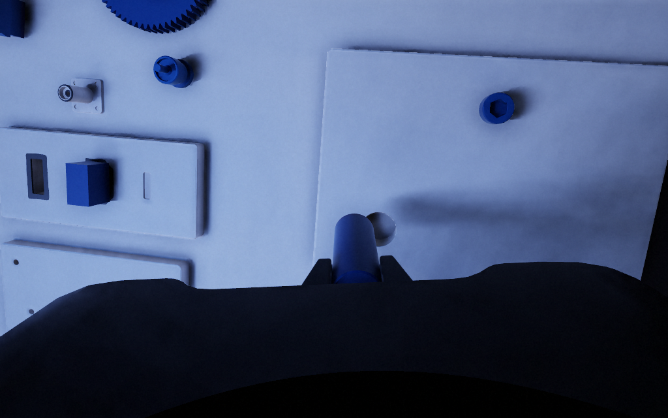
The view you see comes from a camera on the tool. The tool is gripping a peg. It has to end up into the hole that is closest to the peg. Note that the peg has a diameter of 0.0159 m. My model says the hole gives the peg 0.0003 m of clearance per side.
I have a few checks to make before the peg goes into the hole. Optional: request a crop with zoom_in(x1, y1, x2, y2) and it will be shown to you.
zoom_in(270, 150, 430, 310)
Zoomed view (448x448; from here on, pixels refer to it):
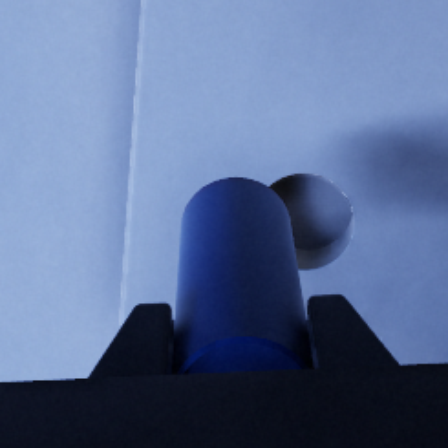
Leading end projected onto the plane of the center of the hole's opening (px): (253, 185)
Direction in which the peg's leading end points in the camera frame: [0.03, -0.33, 0.94]
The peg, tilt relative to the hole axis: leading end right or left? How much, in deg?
Left, 7°
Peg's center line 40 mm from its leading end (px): (241, 363)
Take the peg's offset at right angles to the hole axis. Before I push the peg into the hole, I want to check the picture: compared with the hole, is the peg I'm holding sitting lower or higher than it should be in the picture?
higher
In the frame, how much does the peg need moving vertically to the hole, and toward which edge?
6.2 mm, toward the bottom edge
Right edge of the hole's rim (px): (353, 223)
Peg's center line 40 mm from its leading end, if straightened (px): (200, 308)
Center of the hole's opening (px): (303, 222)
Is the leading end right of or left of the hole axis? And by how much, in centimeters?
Left, 0.86 cm
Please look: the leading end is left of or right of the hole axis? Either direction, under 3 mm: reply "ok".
Left
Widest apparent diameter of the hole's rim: 99 px
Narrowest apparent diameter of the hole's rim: 95 px
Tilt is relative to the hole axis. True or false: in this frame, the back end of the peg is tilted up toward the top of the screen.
False
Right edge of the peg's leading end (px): (290, 226)
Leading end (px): (235, 227)
